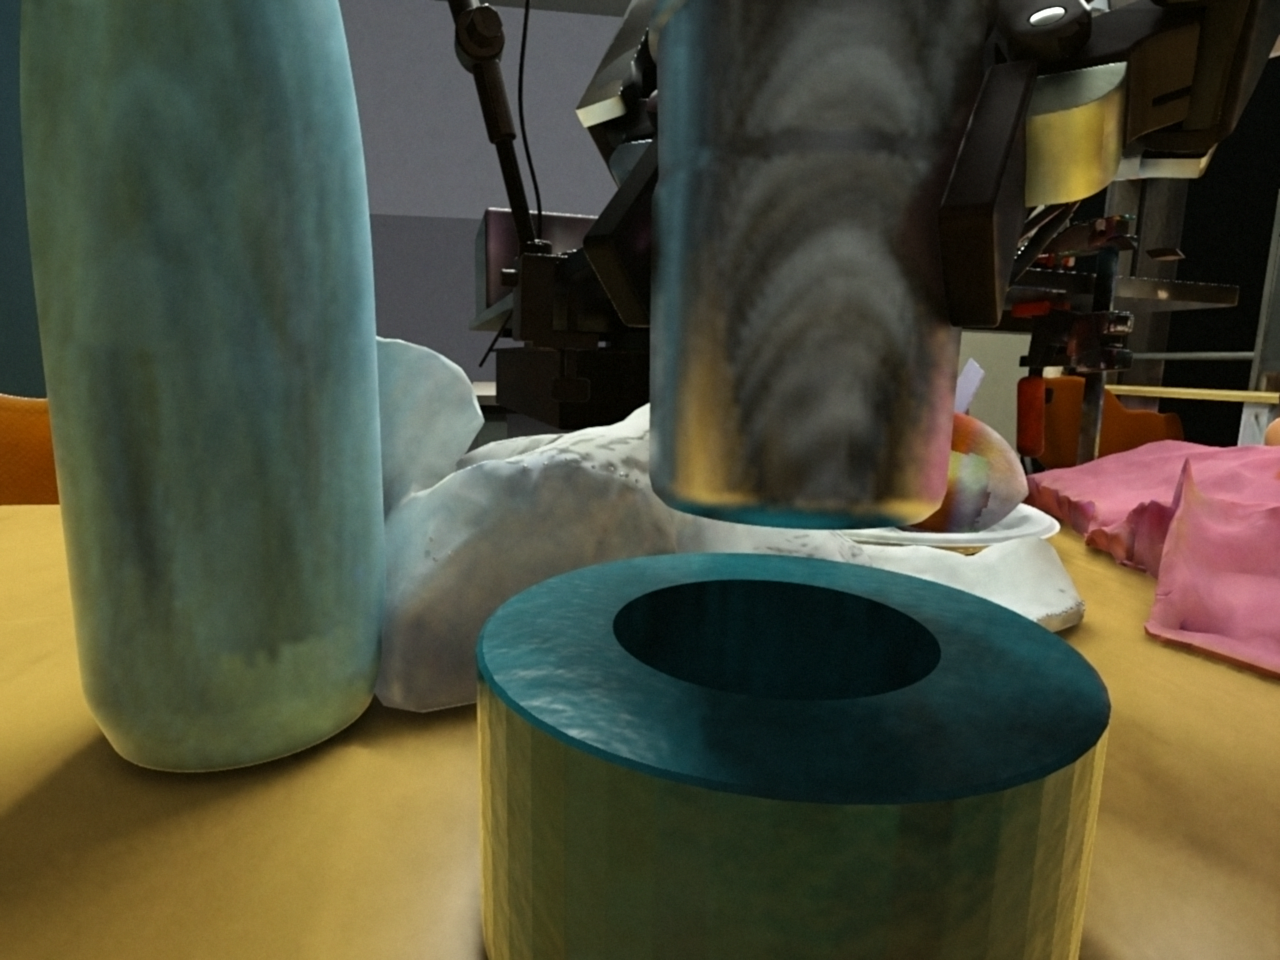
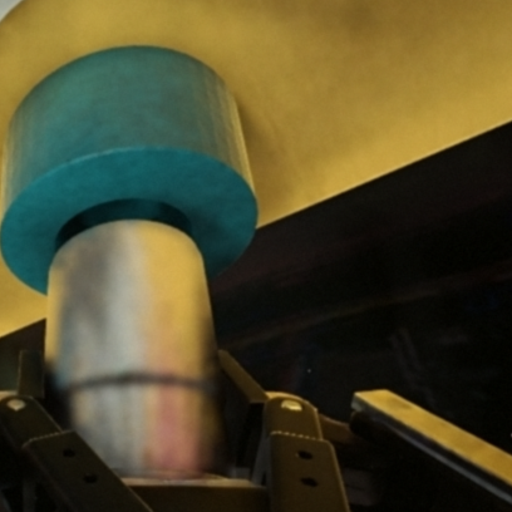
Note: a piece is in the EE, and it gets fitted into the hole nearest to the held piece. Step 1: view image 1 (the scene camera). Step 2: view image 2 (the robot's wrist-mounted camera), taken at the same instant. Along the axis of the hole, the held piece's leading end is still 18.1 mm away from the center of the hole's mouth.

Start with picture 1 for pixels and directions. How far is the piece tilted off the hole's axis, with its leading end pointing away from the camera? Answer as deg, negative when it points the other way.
-3
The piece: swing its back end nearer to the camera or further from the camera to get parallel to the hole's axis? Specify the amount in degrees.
nearer, 3°
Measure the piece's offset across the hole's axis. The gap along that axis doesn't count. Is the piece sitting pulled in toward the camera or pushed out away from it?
Pushed out away from the camera, 13.8 mm.
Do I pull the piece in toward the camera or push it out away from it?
Pull it in toward the camera, 13.8 mm.
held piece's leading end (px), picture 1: (790, 509)
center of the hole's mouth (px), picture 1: (770, 626)
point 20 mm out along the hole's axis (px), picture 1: (776, 513)
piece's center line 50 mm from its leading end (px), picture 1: (804, 233)
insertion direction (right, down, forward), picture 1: [-0.02, 0.99, 0.16]
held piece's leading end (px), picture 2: (123, 264)
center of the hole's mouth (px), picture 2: (122, 246)
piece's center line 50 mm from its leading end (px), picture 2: (130, 392)
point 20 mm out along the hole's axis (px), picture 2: (125, 288)
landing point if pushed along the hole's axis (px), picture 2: (120, 223)
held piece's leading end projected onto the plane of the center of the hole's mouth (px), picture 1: (785, 602)
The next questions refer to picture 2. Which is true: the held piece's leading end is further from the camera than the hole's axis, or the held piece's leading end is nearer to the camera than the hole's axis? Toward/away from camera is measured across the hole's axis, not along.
nearer
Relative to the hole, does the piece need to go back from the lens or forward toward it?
Back from the lens, 14.0 mm.
